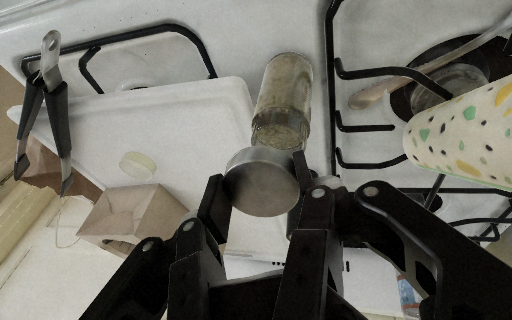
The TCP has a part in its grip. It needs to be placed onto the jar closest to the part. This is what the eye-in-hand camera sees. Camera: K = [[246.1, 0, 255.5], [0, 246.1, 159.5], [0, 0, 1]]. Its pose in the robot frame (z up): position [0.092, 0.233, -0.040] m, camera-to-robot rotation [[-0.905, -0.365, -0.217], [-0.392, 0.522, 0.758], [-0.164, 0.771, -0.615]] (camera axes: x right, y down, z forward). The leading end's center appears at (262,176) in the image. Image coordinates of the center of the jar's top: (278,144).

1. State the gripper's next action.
Swing the part's tail end 14.2 deg farther from the camera, pivoting on its leading end. Shift the part 6.5 mm right and 3.1 mm farther from the camera. Then push it straight on.
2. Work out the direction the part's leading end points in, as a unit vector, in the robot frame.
[-0.08, 0.23, -0.97]
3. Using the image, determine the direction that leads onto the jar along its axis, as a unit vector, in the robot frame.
[0.00, 0.00, -1.00]
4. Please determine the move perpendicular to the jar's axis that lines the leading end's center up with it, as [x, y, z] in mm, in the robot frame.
[-7.2, 0.7, 0.0]
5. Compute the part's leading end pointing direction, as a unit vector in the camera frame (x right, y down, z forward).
[0.14, -0.60, 0.79]
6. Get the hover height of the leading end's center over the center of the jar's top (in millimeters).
30.2 mm
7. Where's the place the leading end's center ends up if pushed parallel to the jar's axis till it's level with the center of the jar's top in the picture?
(269,140)
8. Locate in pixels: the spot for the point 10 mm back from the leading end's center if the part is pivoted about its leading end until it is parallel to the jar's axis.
(260,190)
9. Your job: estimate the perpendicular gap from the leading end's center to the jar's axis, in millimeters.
7.2 mm
